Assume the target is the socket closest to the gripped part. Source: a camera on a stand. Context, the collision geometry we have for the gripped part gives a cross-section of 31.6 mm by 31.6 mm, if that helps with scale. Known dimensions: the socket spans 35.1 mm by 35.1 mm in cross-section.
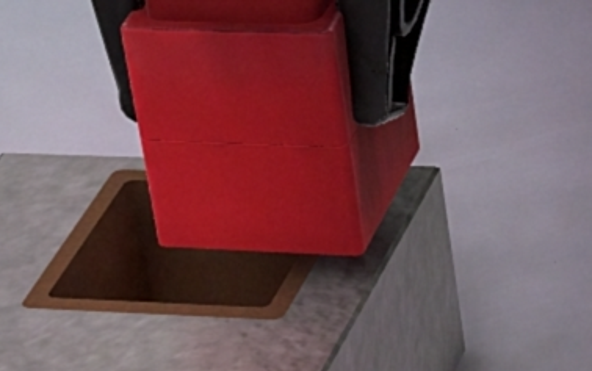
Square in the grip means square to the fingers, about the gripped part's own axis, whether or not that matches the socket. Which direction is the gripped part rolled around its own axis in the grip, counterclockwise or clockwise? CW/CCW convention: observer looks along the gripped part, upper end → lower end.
clockwise
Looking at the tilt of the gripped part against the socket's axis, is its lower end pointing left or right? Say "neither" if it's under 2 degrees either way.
neither
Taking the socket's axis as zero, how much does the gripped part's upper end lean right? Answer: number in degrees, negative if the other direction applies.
0
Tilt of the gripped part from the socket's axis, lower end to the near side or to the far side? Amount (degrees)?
1 degree to the far side
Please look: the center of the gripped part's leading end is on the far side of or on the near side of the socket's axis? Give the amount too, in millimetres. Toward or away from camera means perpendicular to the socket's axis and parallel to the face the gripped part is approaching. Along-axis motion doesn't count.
5.3 mm to the near side
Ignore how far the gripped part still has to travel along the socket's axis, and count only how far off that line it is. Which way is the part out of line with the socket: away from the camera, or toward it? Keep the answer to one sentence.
It is out of line toward the camera.
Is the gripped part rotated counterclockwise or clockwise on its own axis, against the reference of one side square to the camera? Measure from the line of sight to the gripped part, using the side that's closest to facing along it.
clockwise
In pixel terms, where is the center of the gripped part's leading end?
(290, 195)
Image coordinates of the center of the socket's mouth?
(194, 241)
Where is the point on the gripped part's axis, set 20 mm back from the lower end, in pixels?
(272, 77)
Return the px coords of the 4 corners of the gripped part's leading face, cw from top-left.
(223, 137), (422, 145), (362, 256), (156, 246)
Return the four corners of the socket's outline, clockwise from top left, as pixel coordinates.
(126, 179), (339, 187), (268, 307), (45, 297)
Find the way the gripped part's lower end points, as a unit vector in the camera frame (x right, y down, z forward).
[0.15, 0.84, 0.52]
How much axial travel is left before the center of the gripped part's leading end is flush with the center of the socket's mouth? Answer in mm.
8.0 mm
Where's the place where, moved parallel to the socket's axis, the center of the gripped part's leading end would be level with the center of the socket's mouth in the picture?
(298, 241)
